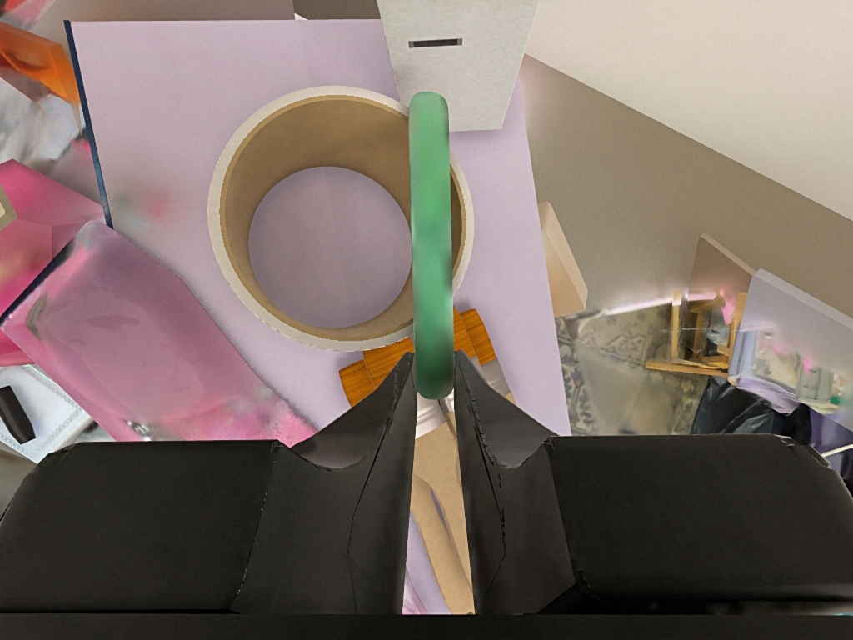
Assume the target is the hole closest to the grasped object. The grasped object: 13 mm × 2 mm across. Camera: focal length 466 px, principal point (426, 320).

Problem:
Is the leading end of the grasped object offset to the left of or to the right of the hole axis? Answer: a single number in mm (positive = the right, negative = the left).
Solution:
-3
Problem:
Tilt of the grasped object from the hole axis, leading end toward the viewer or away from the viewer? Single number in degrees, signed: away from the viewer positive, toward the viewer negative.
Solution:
0.1
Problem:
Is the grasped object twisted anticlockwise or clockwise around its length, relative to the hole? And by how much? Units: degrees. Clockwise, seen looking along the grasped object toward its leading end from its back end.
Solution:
14.0 degrees clockwise
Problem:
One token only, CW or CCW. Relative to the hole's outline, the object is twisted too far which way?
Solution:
CW
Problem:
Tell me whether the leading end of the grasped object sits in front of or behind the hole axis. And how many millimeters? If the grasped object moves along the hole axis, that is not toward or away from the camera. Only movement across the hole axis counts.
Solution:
0 mm
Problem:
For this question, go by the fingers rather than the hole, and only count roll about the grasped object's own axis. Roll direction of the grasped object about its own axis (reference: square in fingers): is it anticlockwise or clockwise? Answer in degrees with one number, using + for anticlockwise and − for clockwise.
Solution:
-13.6
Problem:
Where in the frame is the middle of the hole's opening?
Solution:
(435, 43)
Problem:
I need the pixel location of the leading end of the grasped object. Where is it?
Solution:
(428, 93)
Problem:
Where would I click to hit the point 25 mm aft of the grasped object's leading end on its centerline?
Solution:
(429, 170)
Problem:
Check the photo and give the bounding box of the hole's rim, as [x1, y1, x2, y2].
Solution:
[413, 39, 457, 47]
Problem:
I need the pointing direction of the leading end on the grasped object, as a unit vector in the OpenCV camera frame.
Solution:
[-0.02, -1.00, -0.03]
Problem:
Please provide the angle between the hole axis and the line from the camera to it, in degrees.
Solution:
61.0
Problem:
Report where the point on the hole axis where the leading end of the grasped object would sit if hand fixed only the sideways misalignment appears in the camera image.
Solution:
(436, 93)
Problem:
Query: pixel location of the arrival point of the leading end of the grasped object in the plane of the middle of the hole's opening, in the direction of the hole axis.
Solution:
(426, 42)
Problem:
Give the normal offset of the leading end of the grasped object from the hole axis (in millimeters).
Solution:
3
